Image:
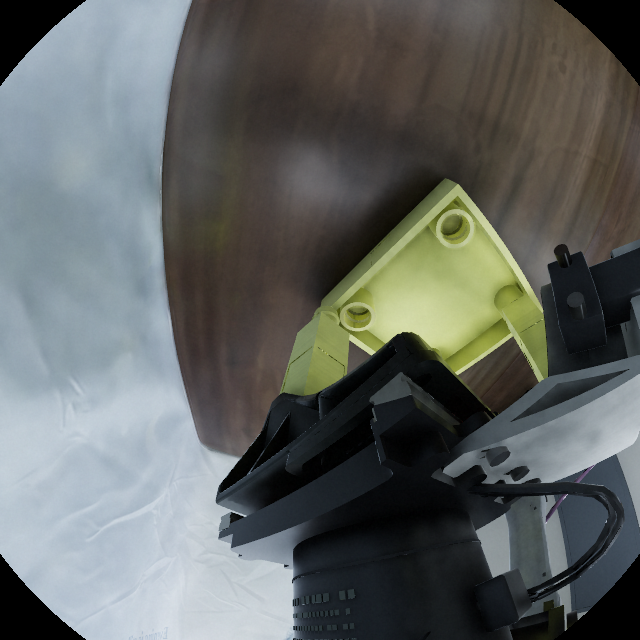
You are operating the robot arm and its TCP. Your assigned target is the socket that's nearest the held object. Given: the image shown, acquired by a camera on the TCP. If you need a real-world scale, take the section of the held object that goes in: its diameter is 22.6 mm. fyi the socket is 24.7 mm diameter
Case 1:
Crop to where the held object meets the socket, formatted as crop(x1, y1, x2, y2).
crop(250, 260, 380, 390)
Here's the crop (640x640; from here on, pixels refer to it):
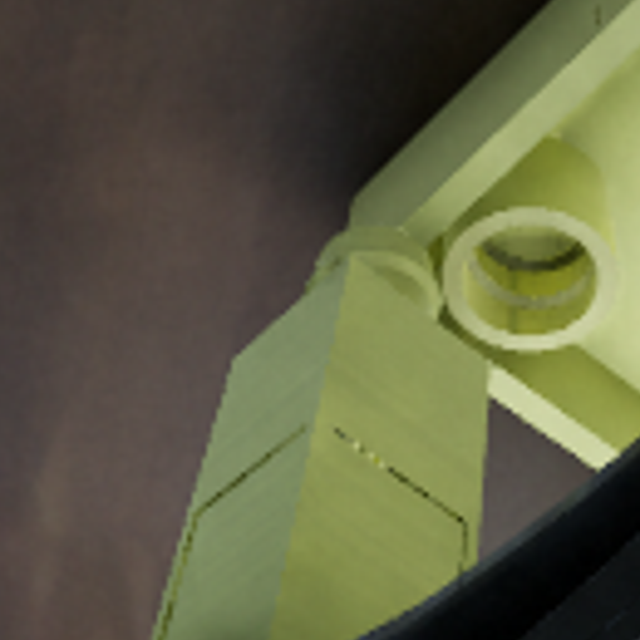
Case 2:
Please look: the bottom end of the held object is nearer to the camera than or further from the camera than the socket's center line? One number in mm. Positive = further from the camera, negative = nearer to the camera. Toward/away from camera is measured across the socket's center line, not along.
-3.2
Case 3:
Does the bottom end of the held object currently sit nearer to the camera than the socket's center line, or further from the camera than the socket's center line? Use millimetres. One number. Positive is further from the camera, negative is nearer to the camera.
-3.2
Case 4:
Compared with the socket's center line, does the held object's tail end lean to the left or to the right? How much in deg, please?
left, 1 degree
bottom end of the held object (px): (376, 270)
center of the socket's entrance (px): (530, 282)
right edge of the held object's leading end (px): (434, 275)
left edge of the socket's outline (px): (460, 277)
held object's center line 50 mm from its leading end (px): (339, 466)
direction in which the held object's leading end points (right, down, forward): [0.13, -0.59, 0.80]
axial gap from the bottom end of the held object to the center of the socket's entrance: 4.1 mm
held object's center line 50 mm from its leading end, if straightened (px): (346, 468)
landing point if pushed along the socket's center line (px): (378, 257)
